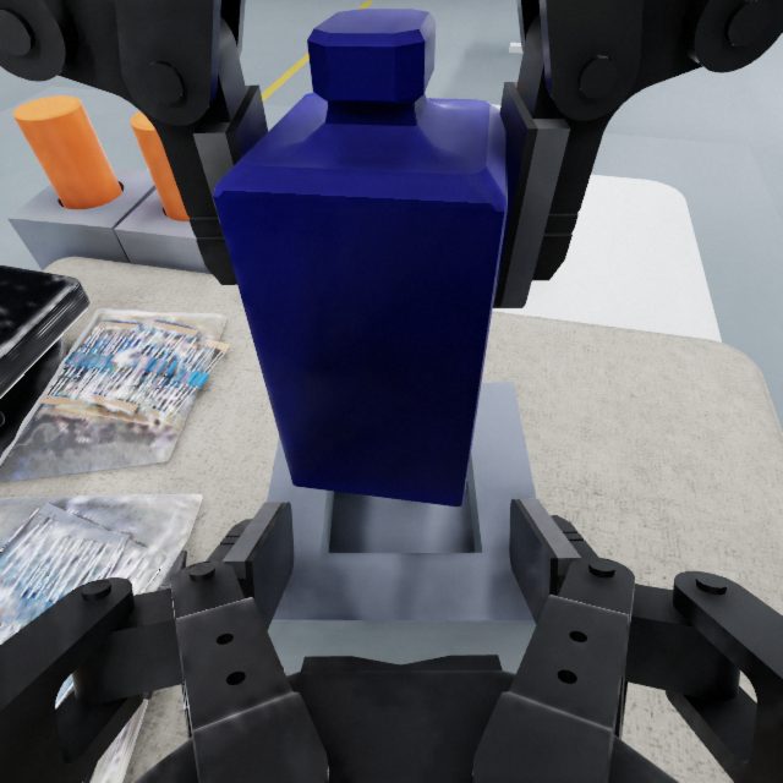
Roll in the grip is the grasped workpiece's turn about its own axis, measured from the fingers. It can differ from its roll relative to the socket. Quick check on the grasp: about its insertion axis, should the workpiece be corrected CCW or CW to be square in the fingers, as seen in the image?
CCW

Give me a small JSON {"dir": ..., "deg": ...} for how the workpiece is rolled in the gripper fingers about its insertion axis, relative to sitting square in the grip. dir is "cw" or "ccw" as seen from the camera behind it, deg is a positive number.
{"dir": "cw", "deg": 10}

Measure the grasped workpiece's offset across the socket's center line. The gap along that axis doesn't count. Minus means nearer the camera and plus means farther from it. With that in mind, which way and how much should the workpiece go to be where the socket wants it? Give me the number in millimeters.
+1.7 mm

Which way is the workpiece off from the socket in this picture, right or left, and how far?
Left, 3.1 mm

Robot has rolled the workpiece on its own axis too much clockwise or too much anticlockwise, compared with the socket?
clockwise

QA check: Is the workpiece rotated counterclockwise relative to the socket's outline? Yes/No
No

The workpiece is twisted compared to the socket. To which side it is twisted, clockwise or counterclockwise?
Clockwise

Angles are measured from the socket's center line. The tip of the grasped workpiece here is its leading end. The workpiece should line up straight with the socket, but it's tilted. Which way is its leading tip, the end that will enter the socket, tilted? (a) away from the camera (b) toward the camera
b

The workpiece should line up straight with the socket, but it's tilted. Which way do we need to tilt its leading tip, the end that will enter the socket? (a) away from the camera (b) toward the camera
a

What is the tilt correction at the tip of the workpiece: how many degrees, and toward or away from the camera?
5° away from the camera
